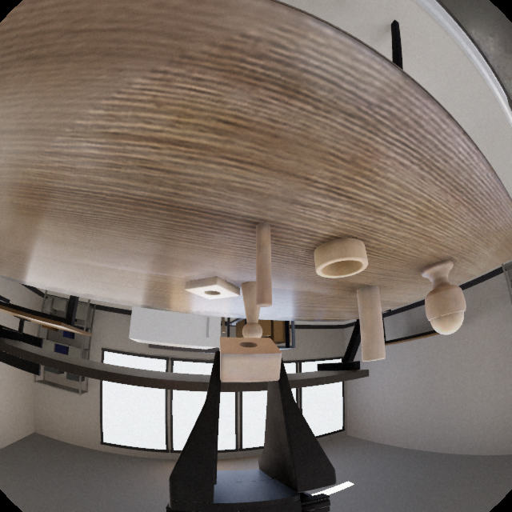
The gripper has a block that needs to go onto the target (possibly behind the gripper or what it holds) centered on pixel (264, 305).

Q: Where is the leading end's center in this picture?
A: (248, 344)

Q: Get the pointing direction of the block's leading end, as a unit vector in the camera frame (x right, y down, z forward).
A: [0.05, -1.00, 0.07]

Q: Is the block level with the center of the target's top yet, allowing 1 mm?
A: no

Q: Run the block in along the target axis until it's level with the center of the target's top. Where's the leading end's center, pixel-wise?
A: (248, 306)

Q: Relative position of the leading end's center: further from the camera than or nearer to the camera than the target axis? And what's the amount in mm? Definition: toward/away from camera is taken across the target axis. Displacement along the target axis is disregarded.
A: Unclear from this view: somewhere between 3.0 mm nearer and 8.0 mm further. I'd look again from closer, or from another side.

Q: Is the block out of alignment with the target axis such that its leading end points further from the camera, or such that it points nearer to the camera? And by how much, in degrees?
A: nearer, 20.7°

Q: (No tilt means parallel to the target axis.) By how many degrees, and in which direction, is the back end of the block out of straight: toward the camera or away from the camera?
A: 20.7°, away from the camera

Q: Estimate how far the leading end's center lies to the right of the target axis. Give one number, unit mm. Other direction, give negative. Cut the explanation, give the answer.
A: -8.4

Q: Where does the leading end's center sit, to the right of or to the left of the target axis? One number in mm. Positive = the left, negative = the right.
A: 8.4

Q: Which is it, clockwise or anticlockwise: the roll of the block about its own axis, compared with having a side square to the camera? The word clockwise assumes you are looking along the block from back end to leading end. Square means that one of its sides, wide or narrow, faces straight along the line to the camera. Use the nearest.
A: clockwise

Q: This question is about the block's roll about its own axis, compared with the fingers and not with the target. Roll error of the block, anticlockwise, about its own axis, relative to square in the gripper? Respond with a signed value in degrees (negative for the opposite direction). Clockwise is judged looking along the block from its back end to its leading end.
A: 0.4

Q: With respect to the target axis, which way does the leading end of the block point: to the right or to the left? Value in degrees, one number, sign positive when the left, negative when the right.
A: -3.2

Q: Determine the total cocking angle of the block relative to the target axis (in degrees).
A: 20.9°
